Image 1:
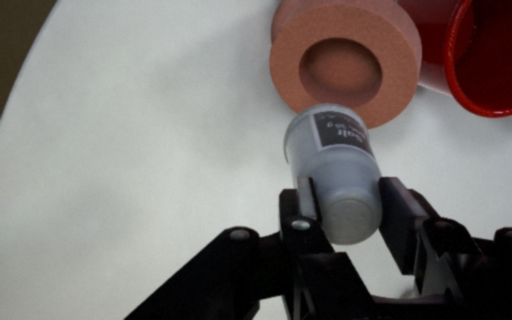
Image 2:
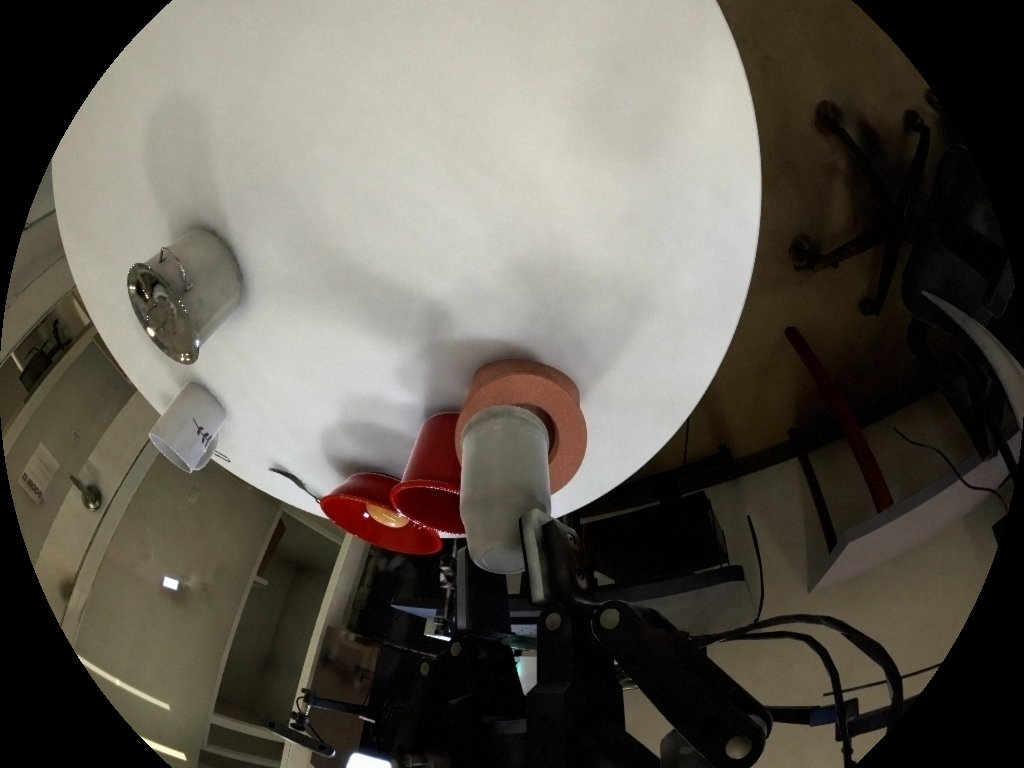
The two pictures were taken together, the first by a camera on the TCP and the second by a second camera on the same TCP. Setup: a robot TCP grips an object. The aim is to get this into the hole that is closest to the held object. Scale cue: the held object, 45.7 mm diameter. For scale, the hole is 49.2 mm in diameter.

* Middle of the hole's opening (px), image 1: (339, 75)
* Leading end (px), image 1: (325, 142)
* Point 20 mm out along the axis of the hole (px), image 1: (331, 96)
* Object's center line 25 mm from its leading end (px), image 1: (331, 163)
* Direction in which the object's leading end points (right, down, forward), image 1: [0.03, -0.46, 0.89]
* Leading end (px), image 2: (504, 440)
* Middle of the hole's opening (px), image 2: (521, 440)
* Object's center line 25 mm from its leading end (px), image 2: (505, 474)
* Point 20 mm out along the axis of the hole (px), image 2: (524, 447)
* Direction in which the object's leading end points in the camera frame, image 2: [-0.02, -0.50, 0.87]
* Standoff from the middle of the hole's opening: 42.5 mm
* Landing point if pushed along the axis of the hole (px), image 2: (503, 427)
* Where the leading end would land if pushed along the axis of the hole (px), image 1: (341, 95)
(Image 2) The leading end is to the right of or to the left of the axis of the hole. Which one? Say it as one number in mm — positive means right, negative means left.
-11.7
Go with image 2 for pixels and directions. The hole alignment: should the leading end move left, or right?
Right
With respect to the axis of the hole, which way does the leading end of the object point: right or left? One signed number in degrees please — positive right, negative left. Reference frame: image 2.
1
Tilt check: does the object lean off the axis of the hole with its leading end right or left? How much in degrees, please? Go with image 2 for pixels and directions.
1° right
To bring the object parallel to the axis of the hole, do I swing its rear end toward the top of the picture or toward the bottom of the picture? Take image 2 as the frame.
Up
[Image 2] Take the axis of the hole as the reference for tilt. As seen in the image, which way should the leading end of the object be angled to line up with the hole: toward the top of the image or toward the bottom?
bottom
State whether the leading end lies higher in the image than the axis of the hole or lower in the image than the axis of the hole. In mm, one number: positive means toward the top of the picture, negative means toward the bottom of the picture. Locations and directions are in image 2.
8.6
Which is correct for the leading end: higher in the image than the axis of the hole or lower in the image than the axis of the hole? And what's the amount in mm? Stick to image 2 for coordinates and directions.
8.6 mm higher
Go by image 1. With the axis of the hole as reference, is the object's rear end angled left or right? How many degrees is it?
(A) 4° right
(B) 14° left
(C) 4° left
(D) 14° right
D
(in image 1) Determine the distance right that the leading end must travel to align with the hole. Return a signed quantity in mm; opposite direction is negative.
-5.7
